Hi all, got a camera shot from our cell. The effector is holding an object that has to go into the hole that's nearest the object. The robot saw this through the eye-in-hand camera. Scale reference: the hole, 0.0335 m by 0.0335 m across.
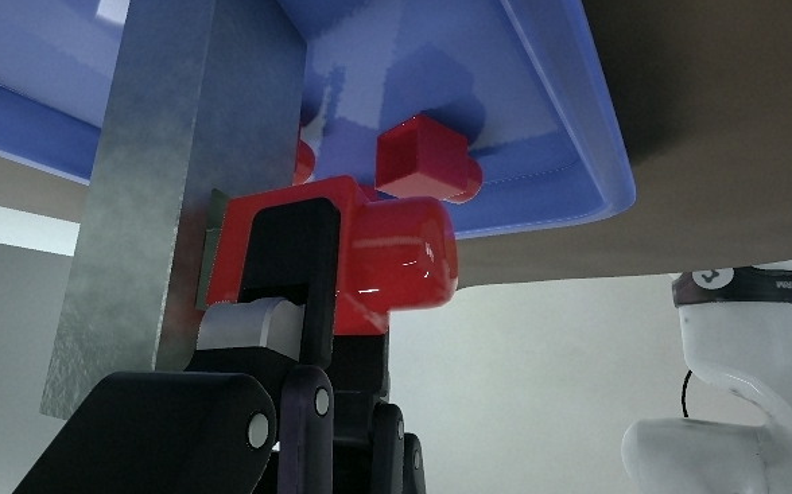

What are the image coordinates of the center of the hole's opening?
(241, 260)

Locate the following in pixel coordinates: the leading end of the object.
(251, 270)

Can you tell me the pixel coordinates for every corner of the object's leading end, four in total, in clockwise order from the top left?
(227, 197), (286, 245), (272, 337), (203, 304)

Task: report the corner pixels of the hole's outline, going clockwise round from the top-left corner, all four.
(212, 186), (276, 223), (265, 322), (193, 308)

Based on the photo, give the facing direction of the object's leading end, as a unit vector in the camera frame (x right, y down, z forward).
[-0.87, 0.10, 0.48]

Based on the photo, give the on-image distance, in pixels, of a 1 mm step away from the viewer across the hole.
2.0

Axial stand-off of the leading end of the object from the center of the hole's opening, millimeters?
4 mm

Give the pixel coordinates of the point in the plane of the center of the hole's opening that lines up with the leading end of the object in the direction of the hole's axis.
(241, 270)

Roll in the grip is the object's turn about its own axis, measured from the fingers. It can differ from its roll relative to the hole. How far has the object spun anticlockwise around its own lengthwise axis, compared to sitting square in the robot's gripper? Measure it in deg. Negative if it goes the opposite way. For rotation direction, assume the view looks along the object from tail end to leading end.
0

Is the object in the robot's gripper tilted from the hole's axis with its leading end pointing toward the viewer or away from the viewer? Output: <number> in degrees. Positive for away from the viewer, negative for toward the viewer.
1

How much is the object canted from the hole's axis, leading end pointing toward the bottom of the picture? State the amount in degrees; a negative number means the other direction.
4

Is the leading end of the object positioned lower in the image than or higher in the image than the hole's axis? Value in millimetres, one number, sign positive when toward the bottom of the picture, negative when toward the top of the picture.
3

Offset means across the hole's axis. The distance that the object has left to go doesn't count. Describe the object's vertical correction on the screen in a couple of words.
Move it up

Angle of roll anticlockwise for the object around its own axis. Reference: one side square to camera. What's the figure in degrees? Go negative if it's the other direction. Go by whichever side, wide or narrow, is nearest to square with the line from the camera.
-26

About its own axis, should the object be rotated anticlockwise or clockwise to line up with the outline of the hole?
anticlockwise

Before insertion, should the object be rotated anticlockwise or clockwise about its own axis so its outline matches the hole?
anticlockwise
